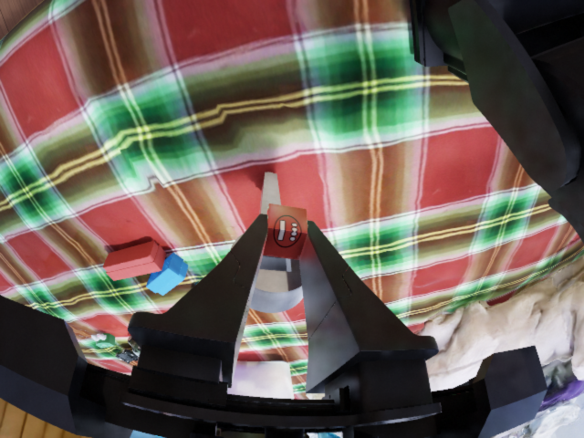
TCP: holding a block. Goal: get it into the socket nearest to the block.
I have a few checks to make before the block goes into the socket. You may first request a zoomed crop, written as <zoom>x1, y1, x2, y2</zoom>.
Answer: <zoom>210, 190, 330, 310</zoom>
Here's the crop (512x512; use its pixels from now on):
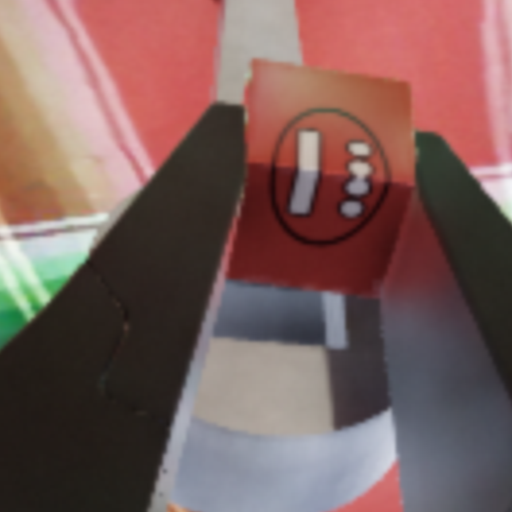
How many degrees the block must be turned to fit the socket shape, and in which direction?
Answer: 3° counterclockwise
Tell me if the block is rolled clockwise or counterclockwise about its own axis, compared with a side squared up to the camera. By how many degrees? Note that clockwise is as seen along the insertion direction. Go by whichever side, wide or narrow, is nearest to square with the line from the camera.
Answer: counterclockwise, 9°
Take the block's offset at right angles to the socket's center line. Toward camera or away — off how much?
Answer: 4.1 mm toward the camera.
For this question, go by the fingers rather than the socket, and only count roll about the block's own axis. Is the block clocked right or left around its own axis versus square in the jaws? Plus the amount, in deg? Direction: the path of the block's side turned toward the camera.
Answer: 0°
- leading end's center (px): [302, 235]
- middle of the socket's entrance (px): [268, 285]
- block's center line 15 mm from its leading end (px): [327, 134]
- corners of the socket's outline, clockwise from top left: [195, 226], [338, 239], [347, 348], [192, 336]
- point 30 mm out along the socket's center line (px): [312, 100]
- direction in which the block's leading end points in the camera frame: [-0.20, 0.75, 0.63]
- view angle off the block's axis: 46°
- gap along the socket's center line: 14.1 mm
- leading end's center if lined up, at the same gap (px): [287, 205]
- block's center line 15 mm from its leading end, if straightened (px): [327, 136]
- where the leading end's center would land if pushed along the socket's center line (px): [281, 315]
